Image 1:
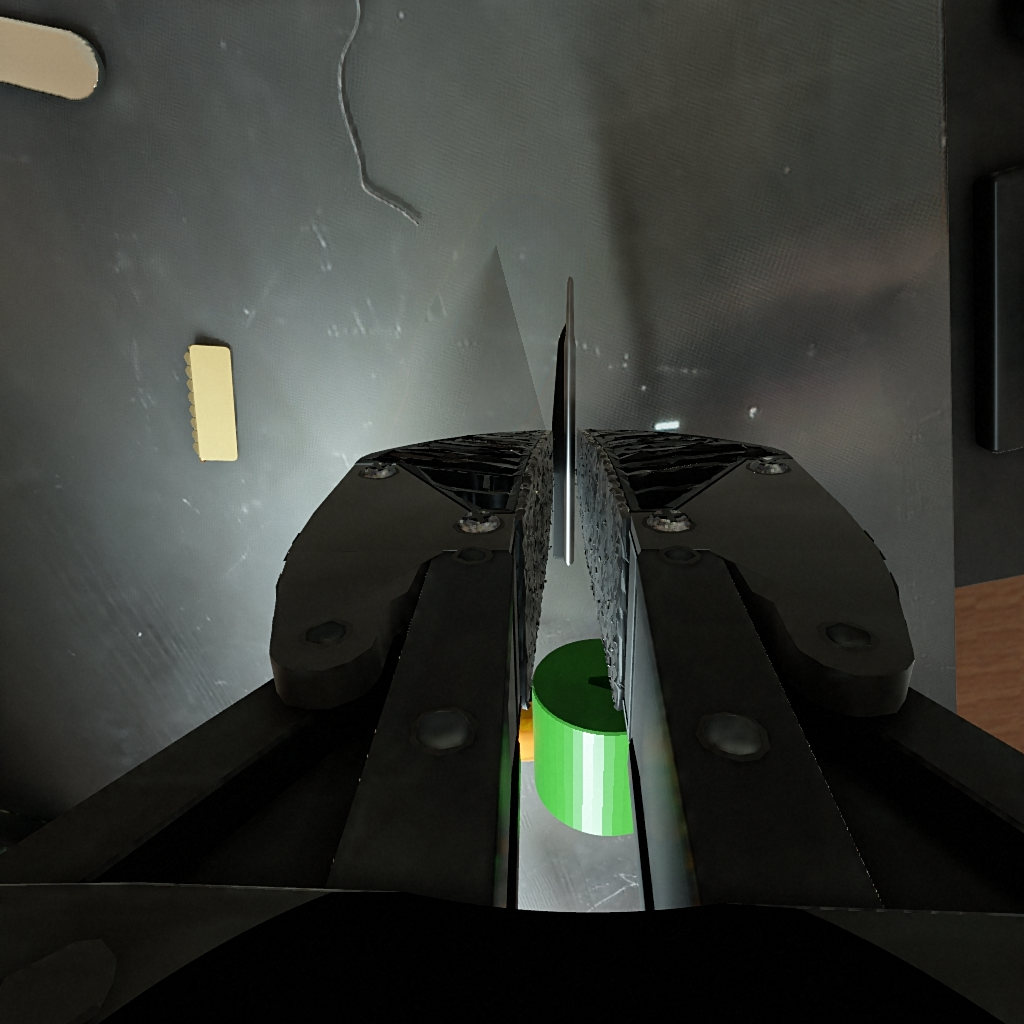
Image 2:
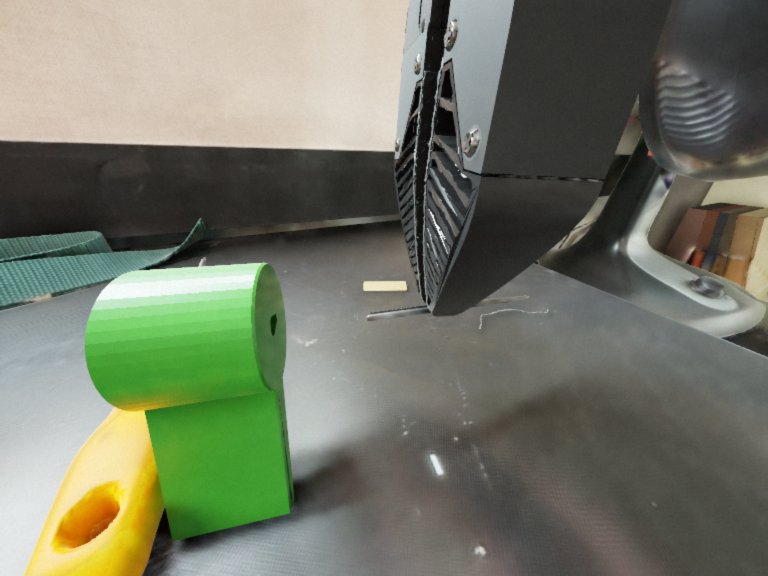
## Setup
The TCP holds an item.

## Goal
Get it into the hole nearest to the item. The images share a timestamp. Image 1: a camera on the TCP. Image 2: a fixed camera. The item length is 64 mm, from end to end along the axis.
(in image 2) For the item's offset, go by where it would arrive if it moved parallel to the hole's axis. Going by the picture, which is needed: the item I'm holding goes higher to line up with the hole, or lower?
higher
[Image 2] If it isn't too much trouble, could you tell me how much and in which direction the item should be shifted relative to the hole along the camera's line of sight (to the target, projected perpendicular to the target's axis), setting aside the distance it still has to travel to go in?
12.5 mm toward the camera
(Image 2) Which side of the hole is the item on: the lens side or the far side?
the far side
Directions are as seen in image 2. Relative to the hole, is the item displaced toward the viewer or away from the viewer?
Away from the viewer
